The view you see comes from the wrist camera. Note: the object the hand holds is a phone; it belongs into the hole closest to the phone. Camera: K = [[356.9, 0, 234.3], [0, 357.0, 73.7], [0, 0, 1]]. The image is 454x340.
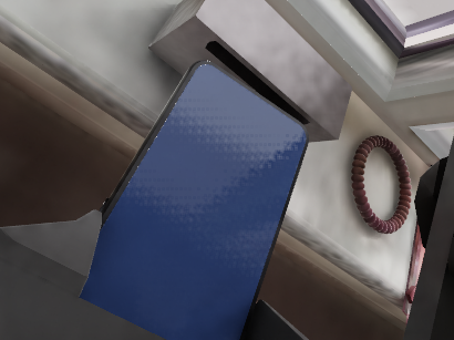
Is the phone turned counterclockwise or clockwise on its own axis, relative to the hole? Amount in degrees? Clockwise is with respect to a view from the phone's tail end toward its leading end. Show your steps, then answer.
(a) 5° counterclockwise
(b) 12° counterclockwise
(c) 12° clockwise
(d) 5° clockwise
Across its leading end, its midline runs from [204, 59] to [304, 127]
Matched to the hole, that would run from [210, 54] to [296, 129]
So it's rolled about 12° counterclockwise
=> b

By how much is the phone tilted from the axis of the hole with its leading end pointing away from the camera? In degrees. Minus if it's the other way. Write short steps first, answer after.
If it were straight, the phone would be seen about 61° from end-on
It's seen about 60° from end-on
Its tail end leans 61 - 60 = 1° towards the camera, so its leading end points away from the camera
=> +1

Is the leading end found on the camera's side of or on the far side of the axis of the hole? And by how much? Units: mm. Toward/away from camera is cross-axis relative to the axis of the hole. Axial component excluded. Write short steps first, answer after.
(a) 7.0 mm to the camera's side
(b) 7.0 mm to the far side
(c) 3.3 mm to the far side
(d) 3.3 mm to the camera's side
Leading end at [256, 94], hole at [259, 86]
Gap along the axis ≈ 9.4 mm
Pushed straight in, it lands at [262, 80]
Its miss has a component of 6.5 px towards the camera
Scale that way ≈ 0.93 px/mm
Offset = 6.5 / 0.93 = 7.0 mm
=> a

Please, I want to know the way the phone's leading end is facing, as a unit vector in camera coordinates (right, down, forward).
[0.39, -0.76, 0.52]

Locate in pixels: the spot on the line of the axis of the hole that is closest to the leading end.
[253, 100]
